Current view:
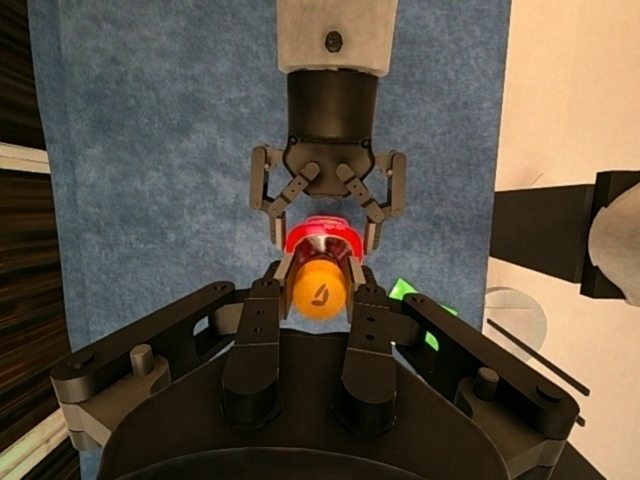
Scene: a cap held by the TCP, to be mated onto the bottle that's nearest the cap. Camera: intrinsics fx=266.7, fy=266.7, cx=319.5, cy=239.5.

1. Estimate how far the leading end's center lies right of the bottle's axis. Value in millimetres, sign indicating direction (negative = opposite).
-0.3
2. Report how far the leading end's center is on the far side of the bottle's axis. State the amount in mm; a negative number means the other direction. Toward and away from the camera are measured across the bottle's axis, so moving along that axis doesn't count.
2.0
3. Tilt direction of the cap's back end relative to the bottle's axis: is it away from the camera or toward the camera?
Away
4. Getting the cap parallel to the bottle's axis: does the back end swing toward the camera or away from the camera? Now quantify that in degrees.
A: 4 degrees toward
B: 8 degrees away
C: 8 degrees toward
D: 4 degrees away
C
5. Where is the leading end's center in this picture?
(320, 283)
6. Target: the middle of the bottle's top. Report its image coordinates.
(321, 277)
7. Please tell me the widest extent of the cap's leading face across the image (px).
50 px
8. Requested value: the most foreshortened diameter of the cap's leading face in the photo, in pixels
45 px
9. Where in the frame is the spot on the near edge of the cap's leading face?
(323, 259)
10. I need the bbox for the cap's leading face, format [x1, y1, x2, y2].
[295, 259, 344, 305]
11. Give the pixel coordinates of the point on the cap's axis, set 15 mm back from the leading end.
(319, 294)
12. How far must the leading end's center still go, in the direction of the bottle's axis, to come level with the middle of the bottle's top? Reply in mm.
4.2 mm
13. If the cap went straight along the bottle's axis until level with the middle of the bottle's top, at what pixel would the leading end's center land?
(320, 281)
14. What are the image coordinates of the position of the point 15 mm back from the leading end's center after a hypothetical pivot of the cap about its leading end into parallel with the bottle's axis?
(319, 290)
